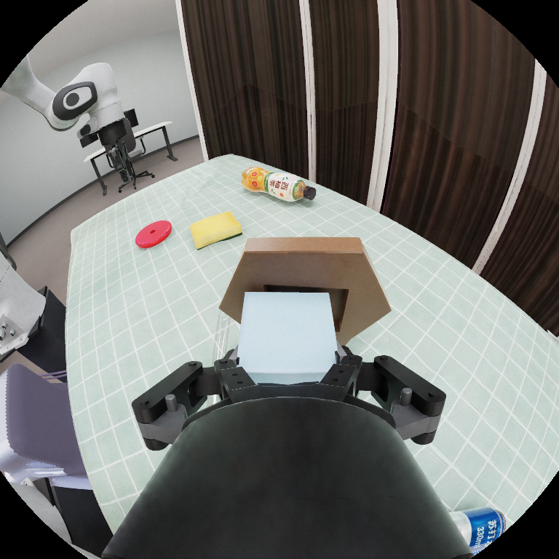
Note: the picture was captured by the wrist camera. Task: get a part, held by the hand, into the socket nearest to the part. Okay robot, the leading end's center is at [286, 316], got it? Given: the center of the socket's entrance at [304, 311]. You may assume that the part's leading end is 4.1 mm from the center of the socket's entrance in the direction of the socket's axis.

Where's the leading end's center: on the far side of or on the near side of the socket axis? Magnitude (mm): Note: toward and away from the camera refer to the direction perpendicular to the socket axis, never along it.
3.7 mm to the far side
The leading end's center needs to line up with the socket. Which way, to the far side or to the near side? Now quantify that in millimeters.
3.7 mm to the near side
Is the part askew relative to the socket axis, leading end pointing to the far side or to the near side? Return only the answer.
far side
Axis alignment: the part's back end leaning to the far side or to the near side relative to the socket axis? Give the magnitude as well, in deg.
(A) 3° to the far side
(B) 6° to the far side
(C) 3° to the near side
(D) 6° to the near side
C
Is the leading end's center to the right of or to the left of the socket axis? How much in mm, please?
15.8 mm left
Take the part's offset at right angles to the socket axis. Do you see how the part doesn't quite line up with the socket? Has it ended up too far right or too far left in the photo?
It's ended up too far left.
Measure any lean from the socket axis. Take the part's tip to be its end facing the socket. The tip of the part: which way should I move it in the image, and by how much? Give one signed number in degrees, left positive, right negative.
-5°
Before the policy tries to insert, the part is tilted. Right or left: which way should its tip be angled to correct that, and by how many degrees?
Right, 5 degrees
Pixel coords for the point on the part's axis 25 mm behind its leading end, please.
[286, 340]
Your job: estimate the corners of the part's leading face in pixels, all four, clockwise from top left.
[240, 291], [329, 288], [322, 335], [254, 337]
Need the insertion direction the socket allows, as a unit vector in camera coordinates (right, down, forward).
[0.09, -0.74, 0.67]
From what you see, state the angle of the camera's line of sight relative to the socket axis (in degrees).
55
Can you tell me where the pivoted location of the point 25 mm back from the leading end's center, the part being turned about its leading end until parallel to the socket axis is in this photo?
[284, 341]
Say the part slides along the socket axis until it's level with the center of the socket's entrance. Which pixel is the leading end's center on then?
[287, 313]
